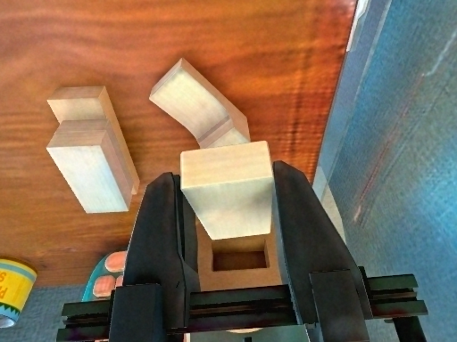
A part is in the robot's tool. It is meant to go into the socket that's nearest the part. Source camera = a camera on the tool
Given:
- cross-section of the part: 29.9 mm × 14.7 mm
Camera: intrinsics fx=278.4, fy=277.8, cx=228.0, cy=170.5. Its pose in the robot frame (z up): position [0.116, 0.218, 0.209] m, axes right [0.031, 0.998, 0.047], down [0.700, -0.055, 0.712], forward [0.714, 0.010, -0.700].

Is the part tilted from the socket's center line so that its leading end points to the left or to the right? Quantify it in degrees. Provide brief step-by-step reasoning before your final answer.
Leading end at (239, 223)
50 mm back along its center line: (228, 179)
If it were straight, that would be at (238, 150)
The difference has a component of 10.0 px to the left
At about 2.68 px/mm, that's 10.0 / 2.68 = 3.7 mm
Its rear end leans asin(3.7 / 50) = 4° that way, so its leading end points to the right
Final answer: right, 4 degrees
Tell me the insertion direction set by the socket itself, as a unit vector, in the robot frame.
[1.00, 0.00, 0.00]
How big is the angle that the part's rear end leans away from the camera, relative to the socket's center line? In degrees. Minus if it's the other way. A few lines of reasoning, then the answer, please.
If it were straight, the part would be seen about 34° from end-on
It's seen about 19° from end-on
Its rear end leans 34 - 19 = 15° nearer to the camera, so its leading end points further from the camera
Final answer: -15
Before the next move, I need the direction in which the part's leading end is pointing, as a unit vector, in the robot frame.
[0.96, 0.09, -0.26]
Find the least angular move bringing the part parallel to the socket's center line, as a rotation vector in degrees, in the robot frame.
[0, -15, -5]
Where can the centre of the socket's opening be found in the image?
(239, 254)
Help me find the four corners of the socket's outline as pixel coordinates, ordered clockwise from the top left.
(211, 242), (265, 238), (270, 267), (211, 271)
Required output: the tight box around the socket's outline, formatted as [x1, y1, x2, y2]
[211, 238, 270, 271]
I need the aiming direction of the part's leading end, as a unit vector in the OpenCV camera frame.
[0.11, 0.48, 0.87]
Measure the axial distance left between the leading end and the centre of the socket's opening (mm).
33.6 mm
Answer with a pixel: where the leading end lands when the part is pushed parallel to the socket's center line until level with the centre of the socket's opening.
(239, 254)
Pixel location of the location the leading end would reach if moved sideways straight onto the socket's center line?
(239, 222)
